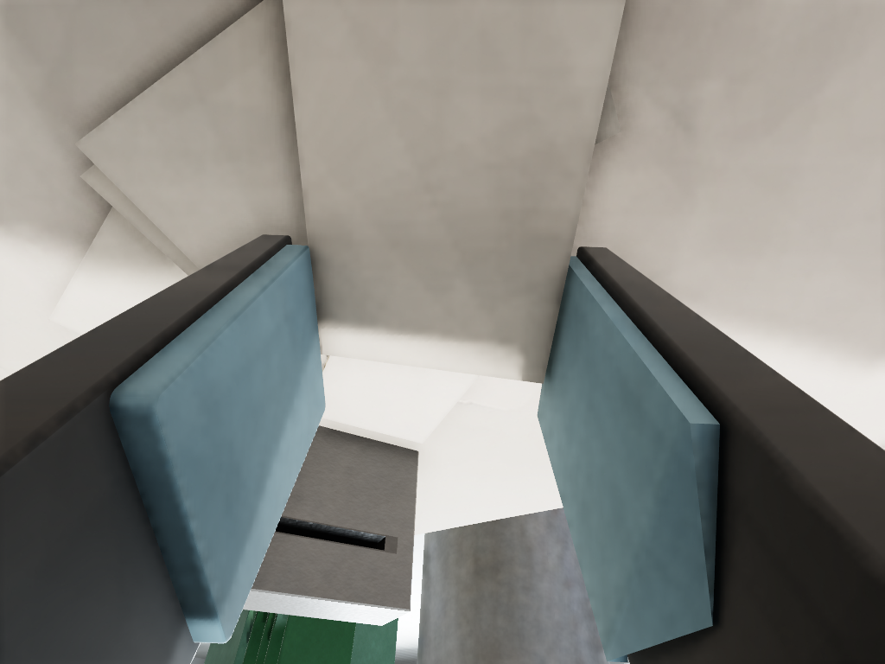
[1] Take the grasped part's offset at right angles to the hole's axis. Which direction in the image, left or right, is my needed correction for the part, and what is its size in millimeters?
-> Right, 2.1 mm

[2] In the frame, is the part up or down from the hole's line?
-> It's up from the line in the frame.

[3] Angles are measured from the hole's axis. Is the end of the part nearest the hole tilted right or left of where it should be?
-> right

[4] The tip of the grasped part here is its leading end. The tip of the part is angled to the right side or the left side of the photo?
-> It is angled to the right side.

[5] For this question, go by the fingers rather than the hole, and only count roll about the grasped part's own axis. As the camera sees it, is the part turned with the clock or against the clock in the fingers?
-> with

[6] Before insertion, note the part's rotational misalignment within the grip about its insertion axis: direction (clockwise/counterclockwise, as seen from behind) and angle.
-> Clockwise, 7°

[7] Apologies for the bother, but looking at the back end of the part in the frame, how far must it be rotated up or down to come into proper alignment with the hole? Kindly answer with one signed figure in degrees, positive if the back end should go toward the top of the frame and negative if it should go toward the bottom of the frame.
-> -16°

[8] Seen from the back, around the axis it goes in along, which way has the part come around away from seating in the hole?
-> Clockwise
